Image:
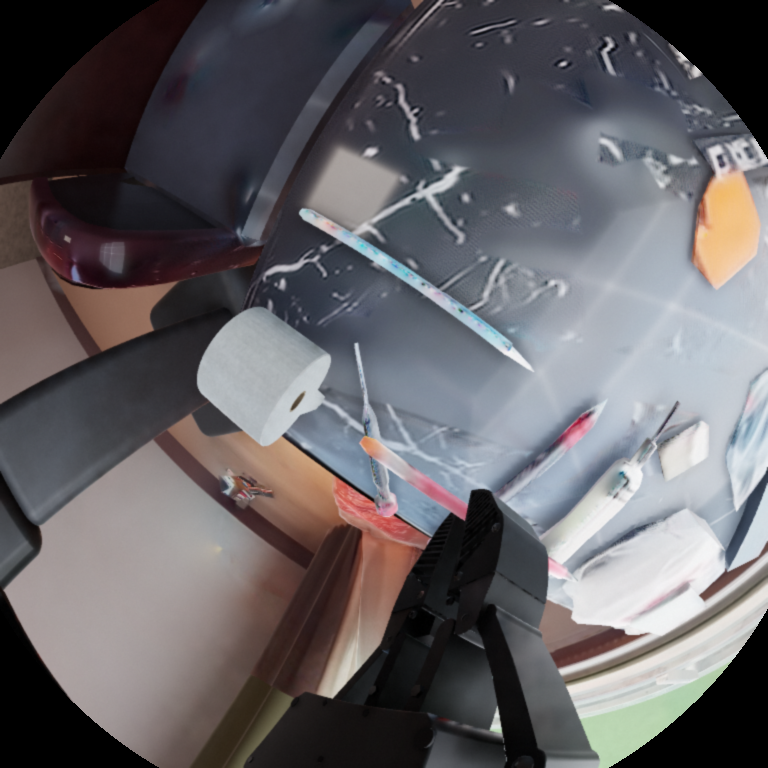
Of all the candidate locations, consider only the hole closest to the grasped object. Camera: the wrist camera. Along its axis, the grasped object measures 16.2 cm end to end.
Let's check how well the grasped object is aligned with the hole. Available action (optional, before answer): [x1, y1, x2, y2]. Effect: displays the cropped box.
[260, 330, 450, 520]
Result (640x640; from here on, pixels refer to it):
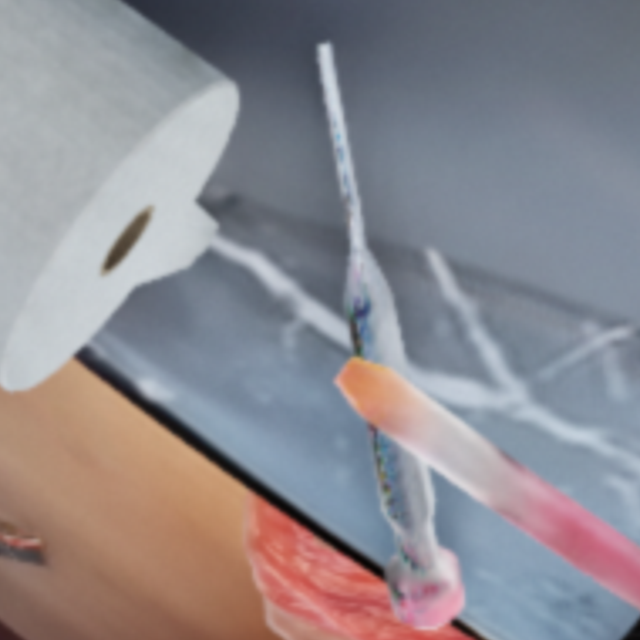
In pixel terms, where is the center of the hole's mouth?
(127, 241)
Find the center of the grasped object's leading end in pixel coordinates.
(343, 368)
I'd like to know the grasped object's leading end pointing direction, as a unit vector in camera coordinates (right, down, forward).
[-0.80, -0.60, 0.01]
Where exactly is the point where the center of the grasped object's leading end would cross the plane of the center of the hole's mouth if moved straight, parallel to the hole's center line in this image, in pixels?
(140, 219)
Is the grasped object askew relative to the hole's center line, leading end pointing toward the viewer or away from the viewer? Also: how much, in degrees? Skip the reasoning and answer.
0°
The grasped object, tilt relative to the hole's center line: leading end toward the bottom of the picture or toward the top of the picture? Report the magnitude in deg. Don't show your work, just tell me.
Up, 1°
